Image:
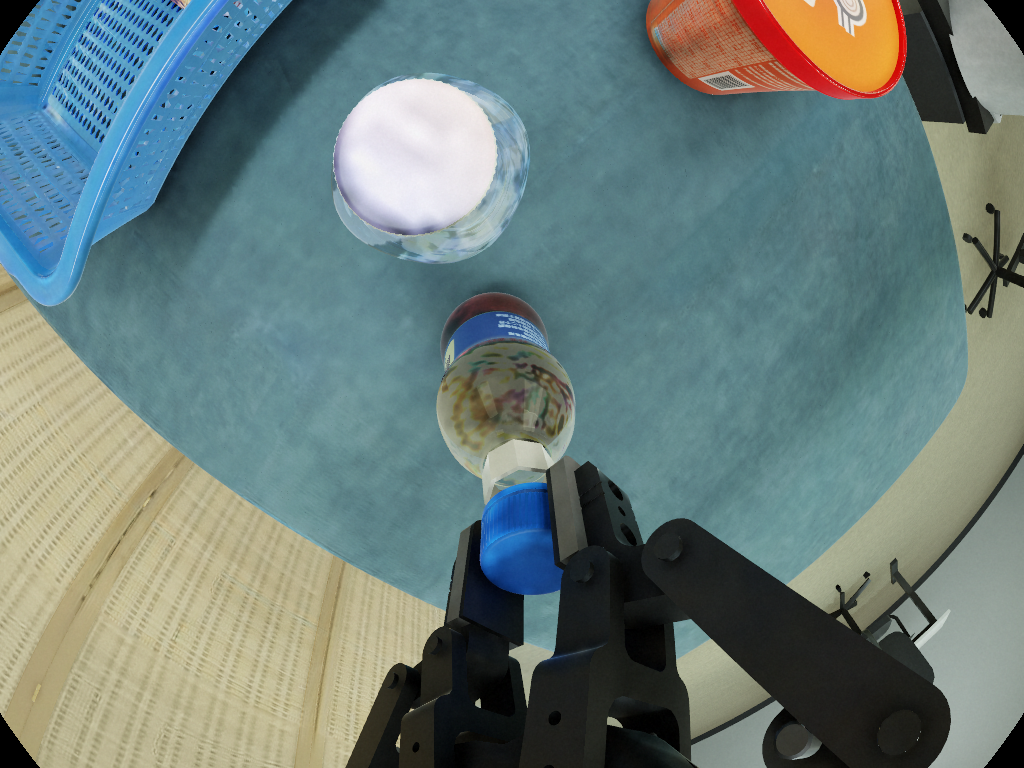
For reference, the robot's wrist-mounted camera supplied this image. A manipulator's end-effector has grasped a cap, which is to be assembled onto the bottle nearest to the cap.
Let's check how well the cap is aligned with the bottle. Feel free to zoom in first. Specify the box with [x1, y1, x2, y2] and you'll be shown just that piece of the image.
[460, 420, 620, 580]
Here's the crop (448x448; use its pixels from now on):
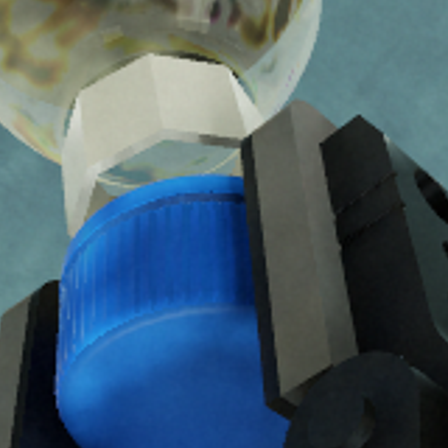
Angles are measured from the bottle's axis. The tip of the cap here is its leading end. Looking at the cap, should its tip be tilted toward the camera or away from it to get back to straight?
toward
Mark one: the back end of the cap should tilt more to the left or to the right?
right
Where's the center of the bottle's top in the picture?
[177, 214]
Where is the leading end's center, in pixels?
[204, 282]
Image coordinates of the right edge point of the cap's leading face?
[346, 262]
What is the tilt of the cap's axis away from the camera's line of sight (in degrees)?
44.3
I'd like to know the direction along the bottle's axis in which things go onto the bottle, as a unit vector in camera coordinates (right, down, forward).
[-0.11, -0.44, 0.89]
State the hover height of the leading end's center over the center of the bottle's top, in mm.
11.0
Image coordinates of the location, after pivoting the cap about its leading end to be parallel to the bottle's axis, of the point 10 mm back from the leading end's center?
[219, 350]
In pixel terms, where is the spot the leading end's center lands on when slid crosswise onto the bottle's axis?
[190, 281]
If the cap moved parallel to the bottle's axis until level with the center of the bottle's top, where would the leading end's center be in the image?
[190, 215]
